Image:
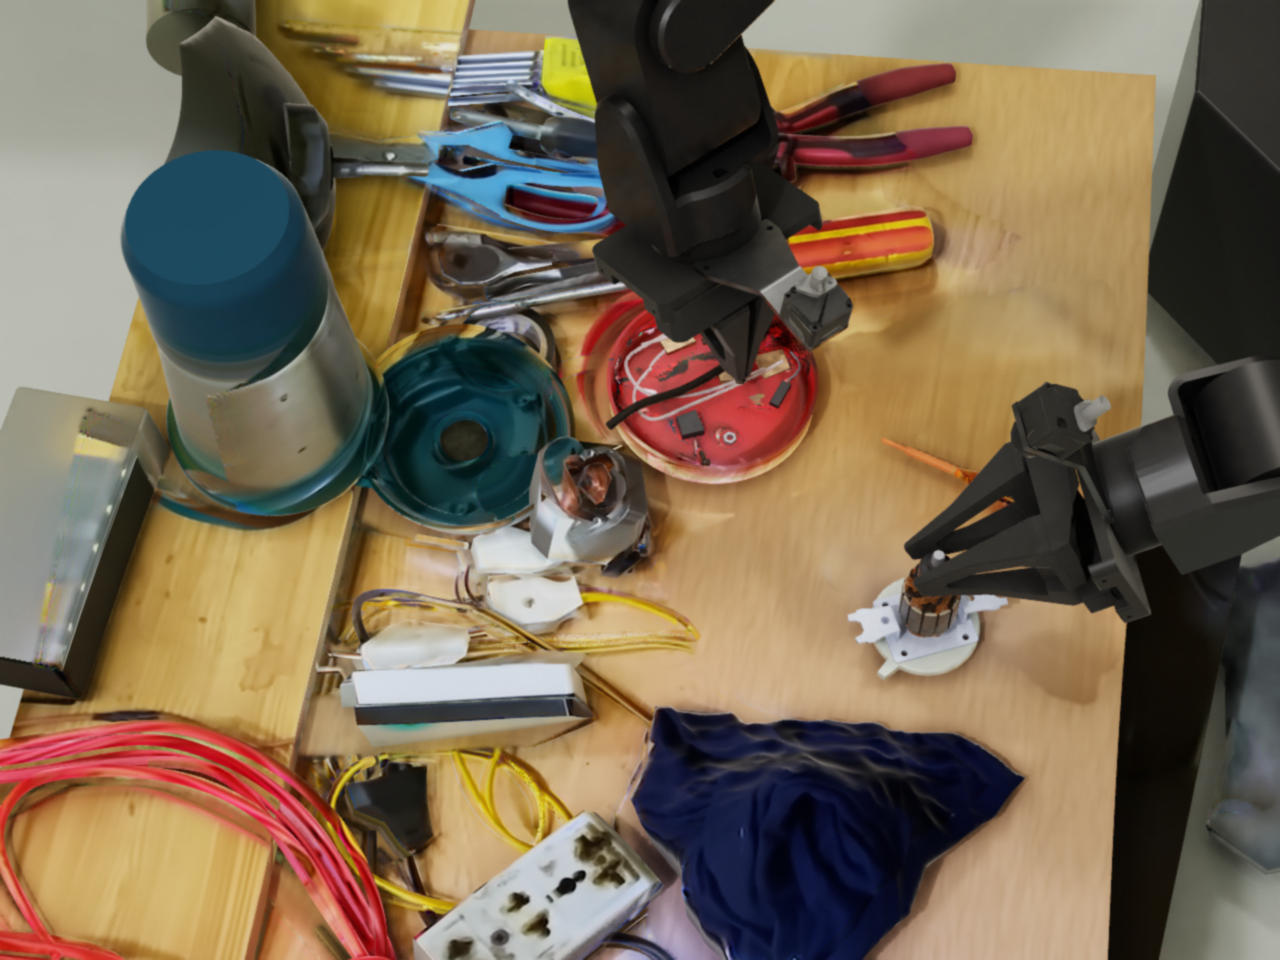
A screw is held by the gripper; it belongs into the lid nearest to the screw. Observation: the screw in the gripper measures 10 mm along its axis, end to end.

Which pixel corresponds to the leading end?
(740, 381)
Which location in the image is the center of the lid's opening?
(712, 379)
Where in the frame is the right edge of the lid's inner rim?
(815, 386)
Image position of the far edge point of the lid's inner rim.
(718, 295)
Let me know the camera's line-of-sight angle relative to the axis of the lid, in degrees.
33°
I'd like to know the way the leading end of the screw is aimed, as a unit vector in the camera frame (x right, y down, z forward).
[0.03, 0.55, 0.83]
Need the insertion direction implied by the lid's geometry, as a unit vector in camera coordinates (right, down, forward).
[-0.01, 0.51, 0.86]
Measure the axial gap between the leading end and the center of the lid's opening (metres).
0.0006 m
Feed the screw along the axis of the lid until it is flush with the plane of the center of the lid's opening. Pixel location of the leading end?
(740, 381)
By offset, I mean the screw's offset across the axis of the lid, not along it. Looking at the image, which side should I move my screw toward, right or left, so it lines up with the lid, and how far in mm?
Left, 14.7 mm
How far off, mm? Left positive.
-14.7 mm
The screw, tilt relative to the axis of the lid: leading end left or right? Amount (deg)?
Unclear from this view: somewhere between 31° left and 11° right. I'd look again from closer, or from another side.
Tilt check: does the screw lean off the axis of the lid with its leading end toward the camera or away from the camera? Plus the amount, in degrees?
Can't tell exactly from this view: probably between 28° toward and 14° away. A closer look or another angle would help.
